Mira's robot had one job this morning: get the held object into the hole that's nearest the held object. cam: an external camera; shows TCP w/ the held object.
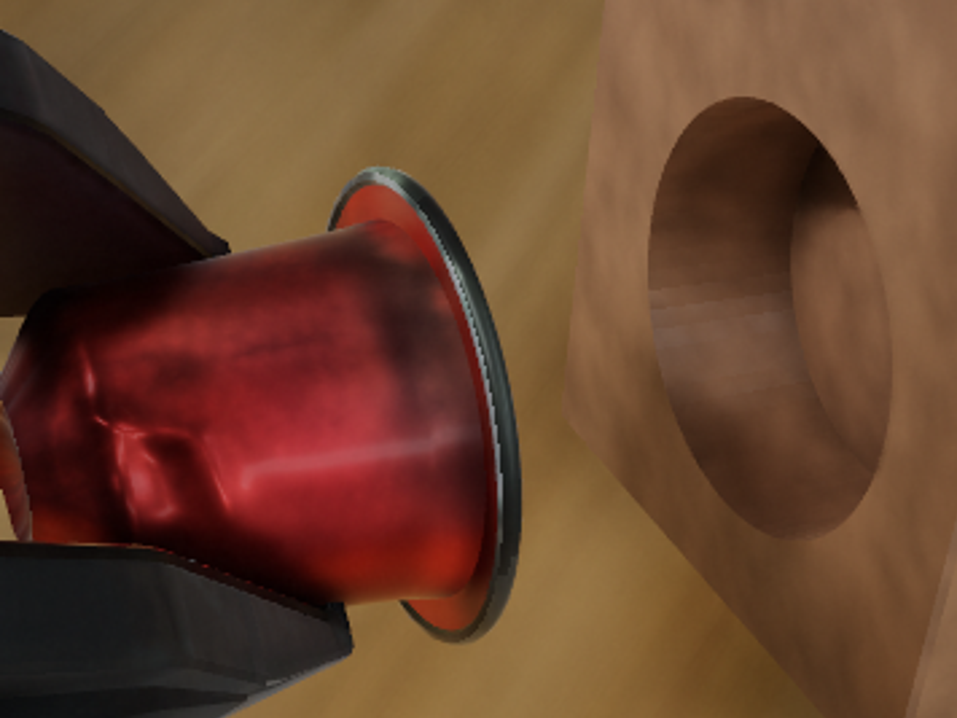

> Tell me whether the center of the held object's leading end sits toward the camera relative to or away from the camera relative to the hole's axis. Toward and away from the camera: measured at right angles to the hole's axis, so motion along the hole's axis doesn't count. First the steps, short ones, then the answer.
Leading end at [423, 407], hole at [758, 323]
Gap along the axis ≈ 28.7 mm
Pushed straight in, it lands at [743, 354]
Its miss has a component of 19.5 px away from the camera
Scale that way ≈ 5.89 px/mm
Offset = 19.5 / 5.89 = 3.3 mm
Answer: away

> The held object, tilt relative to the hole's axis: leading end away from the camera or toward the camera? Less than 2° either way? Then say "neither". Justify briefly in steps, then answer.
If it were straight, the held object would be seen about 70° from end-on
It's seen about 71° from end-on
Its tail end leans 71 - 70 = 1° away from the camera, so its leading end points toward the camera
Answer: neither

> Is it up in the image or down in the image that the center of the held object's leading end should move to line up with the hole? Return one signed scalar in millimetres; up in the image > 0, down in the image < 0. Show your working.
Leading end at [423, 407], hole at [758, 323]
Gap along the axis ≈ 28.7 mm
Pushed straight in, it lands at [743, 354]
Its miss has a component of 28.2 px down in the image
Scale that way ≈ 11.37 px/mm
Offset = 28.2 / 11.37 = 2.5 mm
Answer: 2.5

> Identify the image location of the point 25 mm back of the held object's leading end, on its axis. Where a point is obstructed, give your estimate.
[54, 468]

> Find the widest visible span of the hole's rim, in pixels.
448 px

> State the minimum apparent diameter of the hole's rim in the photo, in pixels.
235 px

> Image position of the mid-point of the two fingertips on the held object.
[261, 452]

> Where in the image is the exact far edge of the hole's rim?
[654, 341]

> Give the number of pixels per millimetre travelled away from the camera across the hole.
6.0

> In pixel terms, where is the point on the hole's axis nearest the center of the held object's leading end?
[433, 373]

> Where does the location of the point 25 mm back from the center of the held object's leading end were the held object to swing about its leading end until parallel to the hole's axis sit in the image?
[55, 469]
